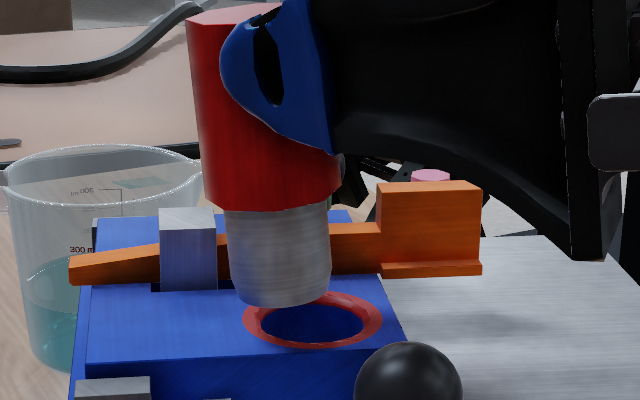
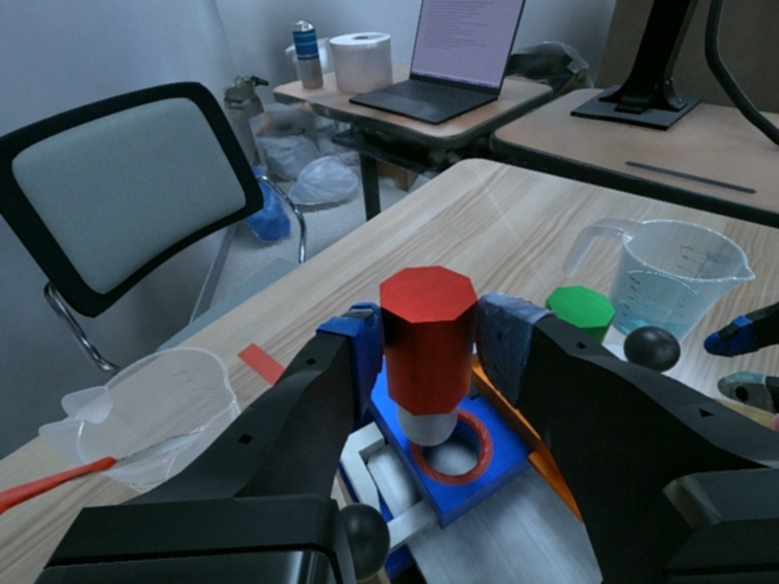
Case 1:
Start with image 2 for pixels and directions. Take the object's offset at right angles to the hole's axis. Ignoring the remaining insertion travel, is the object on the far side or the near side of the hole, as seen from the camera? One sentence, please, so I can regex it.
It is on the far side.
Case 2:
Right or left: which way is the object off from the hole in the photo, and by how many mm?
Left, 9.6 mm
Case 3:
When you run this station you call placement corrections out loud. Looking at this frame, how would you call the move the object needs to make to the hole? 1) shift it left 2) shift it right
2
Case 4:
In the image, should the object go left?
No
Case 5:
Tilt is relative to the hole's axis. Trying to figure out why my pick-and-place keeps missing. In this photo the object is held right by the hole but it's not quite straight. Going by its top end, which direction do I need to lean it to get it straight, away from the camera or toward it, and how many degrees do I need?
Toward the camera, 6°
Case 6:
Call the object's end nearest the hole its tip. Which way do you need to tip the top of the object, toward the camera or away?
toward
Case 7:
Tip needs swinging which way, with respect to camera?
Away from the camera.
